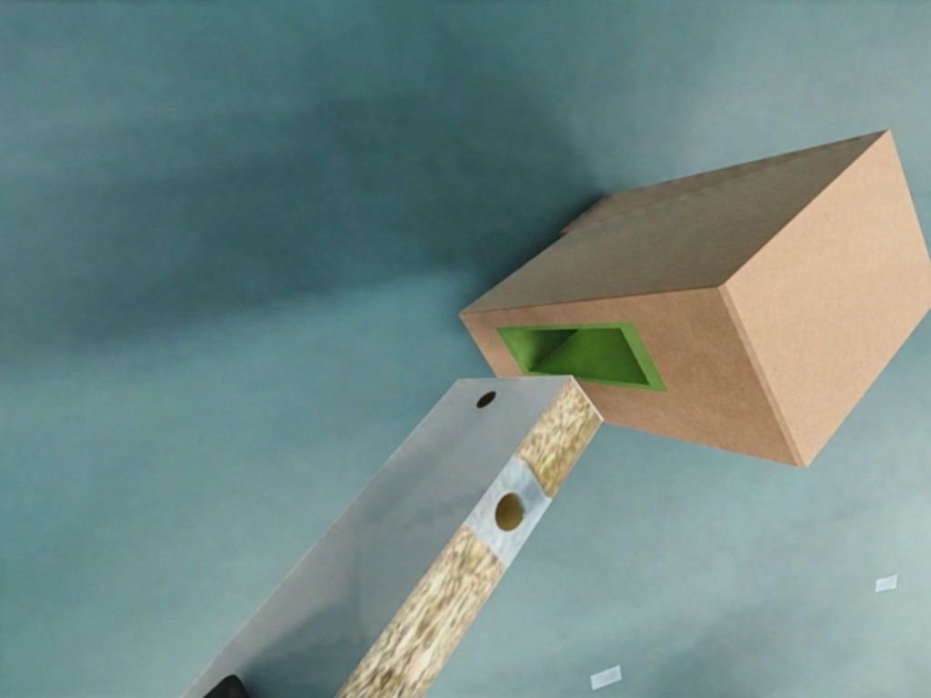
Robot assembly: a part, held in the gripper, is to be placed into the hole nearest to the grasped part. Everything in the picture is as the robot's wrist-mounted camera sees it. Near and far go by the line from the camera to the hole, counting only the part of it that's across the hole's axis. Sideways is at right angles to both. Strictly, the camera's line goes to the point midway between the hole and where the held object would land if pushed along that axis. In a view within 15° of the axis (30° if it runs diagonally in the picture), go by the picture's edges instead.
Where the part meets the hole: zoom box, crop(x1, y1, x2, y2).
crop(160, 118, 740, 698)
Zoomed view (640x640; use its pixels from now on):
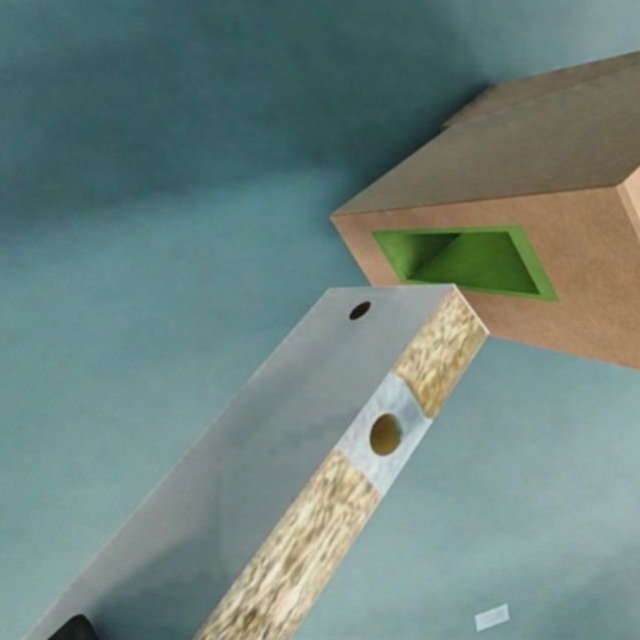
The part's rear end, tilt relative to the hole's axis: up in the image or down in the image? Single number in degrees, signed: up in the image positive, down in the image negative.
-10
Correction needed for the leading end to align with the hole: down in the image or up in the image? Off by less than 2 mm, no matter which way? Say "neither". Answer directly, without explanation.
neither
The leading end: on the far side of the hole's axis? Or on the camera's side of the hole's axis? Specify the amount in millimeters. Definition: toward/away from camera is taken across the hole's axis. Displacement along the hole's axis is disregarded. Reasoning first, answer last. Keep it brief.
Leading end at [398, 307], hole at [447, 260]
Gap along the axis ≈ 15.4 mm
Pushed straight in, it lands at [437, 273]
Its miss has a component of 16.1 px away from the camera
Scale that way ≈ 1.75 px/mm
Offset = 16.1 / 1.75 = 9.2 mm
Answer: Far side, 9.2 mm
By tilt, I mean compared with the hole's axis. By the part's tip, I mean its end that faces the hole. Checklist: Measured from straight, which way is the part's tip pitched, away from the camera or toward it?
The tip is pitched 5° away from the camera.
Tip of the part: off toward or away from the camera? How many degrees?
Away, 5°
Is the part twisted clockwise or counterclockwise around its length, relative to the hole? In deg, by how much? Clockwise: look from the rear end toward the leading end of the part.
0 degrees
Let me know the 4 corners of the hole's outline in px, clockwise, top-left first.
[379, 234], [507, 231], [541, 295], [406, 279]
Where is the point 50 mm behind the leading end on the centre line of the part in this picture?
[274, 465]
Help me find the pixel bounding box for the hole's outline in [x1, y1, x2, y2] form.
[379, 231, 541, 295]
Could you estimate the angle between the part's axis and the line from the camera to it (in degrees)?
64 degrees
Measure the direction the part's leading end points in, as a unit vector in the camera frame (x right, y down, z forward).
[0.60, -0.67, 0.44]
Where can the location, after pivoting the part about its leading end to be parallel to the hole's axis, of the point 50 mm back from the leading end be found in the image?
[246, 437]
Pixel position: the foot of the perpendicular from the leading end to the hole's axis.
[405, 295]
